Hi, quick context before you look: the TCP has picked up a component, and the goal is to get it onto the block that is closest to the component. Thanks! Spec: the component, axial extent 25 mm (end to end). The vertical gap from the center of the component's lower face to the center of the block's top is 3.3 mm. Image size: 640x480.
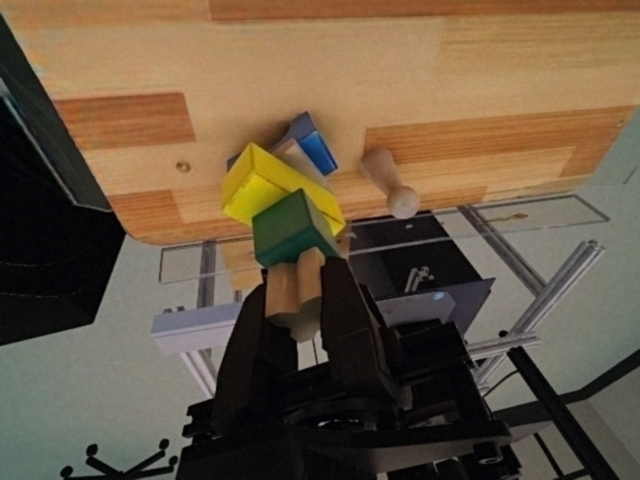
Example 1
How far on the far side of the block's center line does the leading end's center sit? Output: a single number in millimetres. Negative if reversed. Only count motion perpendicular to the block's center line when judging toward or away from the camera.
4.2
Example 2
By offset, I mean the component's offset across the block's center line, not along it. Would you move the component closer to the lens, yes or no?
Yes
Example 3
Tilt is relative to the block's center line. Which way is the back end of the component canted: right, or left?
It's canted left.
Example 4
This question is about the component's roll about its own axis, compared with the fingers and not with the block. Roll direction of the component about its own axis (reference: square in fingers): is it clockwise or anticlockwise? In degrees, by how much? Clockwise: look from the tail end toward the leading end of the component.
0 deg
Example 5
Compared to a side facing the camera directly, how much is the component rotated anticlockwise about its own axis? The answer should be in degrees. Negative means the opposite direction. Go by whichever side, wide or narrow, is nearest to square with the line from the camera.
31
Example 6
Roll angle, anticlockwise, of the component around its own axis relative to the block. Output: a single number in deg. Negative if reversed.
1
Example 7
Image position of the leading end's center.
[306, 272]
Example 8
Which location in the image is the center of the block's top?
[301, 261]
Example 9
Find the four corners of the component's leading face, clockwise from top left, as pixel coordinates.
[266, 268], [315, 245], [343, 277], [298, 296]
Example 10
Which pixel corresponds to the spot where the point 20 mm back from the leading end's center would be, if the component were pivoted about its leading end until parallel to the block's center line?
[315, 310]
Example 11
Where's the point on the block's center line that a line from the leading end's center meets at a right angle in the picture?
[302, 267]
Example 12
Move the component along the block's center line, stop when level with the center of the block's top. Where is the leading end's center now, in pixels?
[305, 267]
